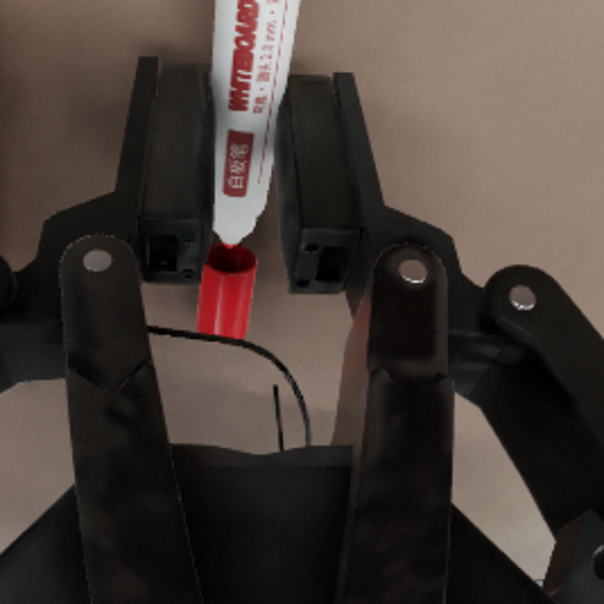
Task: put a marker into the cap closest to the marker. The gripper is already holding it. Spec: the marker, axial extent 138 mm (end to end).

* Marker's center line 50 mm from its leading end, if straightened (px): x=246, y=92
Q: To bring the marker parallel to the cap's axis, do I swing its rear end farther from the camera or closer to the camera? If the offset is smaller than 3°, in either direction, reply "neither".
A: Farther
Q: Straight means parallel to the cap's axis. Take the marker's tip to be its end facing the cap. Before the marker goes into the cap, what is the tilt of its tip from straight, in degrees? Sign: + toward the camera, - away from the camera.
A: -21.1°
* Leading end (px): x=229, y=246
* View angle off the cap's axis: 52.5°
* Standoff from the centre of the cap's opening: 5.0 mm
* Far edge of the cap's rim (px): x=231, y=245
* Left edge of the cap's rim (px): x=206, y=256
